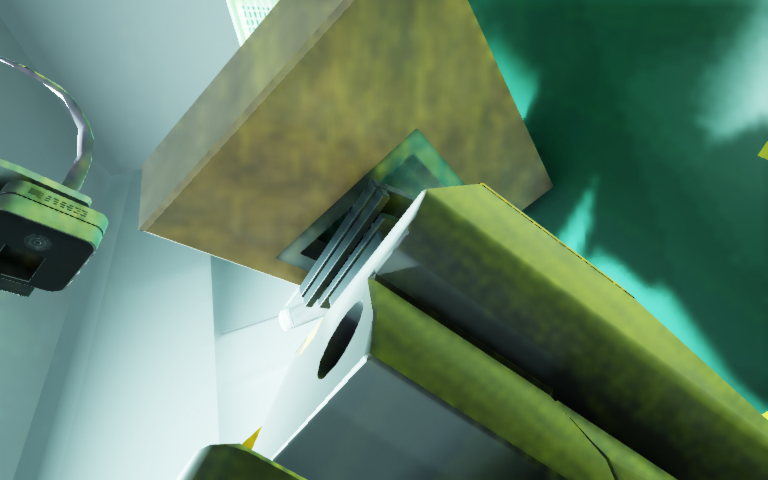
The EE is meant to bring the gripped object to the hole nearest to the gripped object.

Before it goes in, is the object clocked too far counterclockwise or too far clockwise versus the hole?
counterclockwise

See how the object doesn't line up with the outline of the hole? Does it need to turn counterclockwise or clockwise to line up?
clockwise

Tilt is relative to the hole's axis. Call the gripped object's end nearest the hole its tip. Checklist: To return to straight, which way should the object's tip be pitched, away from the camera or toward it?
The tip should be pitched 5° toward the camera.

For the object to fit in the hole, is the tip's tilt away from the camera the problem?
Yes

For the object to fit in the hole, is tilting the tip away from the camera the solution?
No

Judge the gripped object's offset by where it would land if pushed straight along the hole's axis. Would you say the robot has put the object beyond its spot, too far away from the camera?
No

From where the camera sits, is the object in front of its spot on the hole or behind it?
in front

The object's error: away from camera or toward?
Toward the camera.

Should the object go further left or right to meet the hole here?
right
